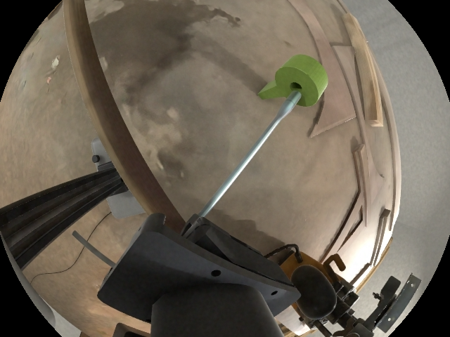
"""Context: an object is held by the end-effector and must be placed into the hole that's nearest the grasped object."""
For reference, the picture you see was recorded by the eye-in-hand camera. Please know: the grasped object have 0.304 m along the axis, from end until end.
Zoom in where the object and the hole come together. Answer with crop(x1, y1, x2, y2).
crop(250, 50, 350, 150)
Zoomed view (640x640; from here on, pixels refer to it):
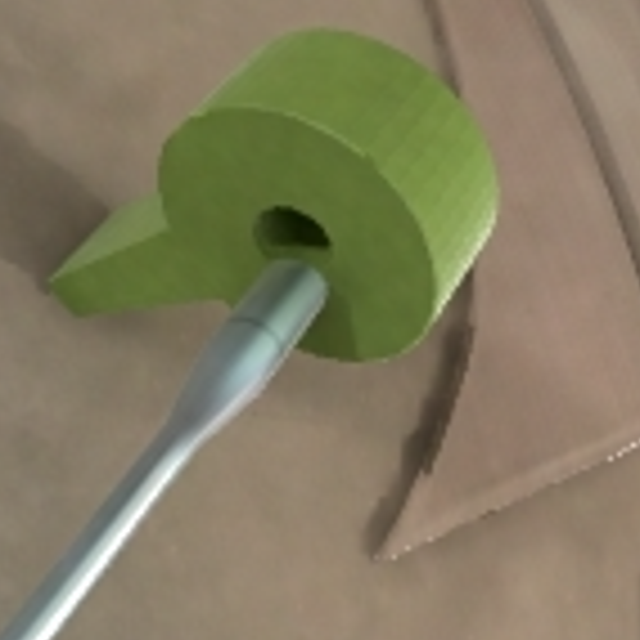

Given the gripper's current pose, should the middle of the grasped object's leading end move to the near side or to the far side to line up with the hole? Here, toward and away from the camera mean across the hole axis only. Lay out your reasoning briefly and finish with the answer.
Leading end at (295, 284), hole at (291, 241)
Gap along the axis ≈ 5.4 mm
Pushed straight in, it lands at (307, 269)
Its miss has a component of 11.2 px to the far side
Scale that way ≈ 3.14 px/mm
Offset = 11.2 / 3.14 = 3.6 mm
Final answer: Near side

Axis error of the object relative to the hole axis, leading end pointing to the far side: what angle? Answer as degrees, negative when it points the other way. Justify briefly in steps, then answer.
Leading end at (295, 284)
50 mm back along its center line: (169, 445)
If it were straight, that would be at (166, 446)
The difference has a component of 2.4 px to the near side
At about 2.67 px/mm, that's 2.4 / 2.67 = 0.9 mm
Its back end leans asin(0.9 / 50) = 1° that way, so its leading end points to the far side
Final answer: 1

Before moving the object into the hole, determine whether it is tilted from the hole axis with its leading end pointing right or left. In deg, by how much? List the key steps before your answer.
Leading end at (295, 284)
50 mm back along its center line: (169, 445)
If it were straight, that would be at (166, 446)
The difference has a component of 1.3 px right
At about 5.64 px/mm, that's 1.3 / 5.64 = 0.2 mm
Its back end leans asin(0.2 / 50) = 0° that way
Final answer: 0°
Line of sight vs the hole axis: 48°
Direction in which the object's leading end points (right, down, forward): [0.63, -0.77, 0.09]
